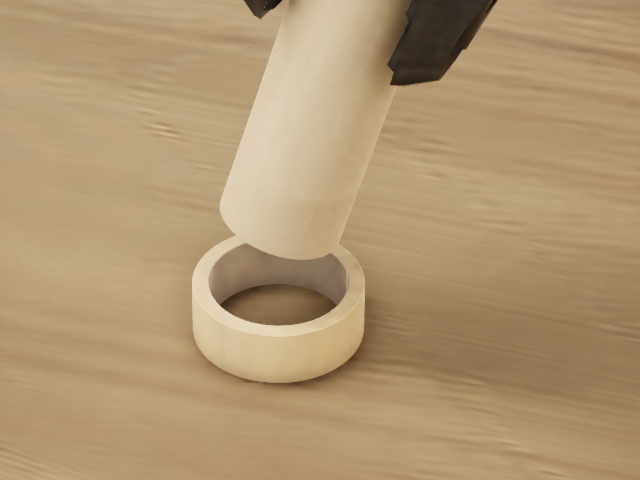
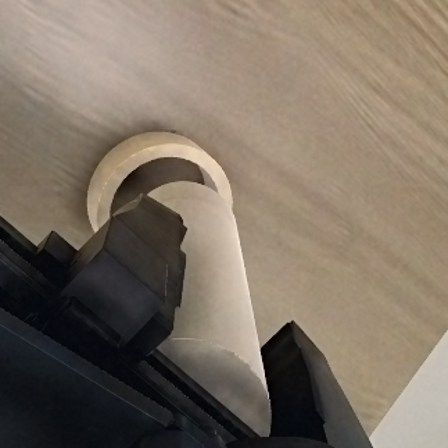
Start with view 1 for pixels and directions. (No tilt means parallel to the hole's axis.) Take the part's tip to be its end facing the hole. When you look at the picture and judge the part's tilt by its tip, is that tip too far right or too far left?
The tip is too far left.

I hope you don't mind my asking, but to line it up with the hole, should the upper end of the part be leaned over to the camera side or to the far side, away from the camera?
Camera side

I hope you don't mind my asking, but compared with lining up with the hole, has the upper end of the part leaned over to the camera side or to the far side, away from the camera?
Far side
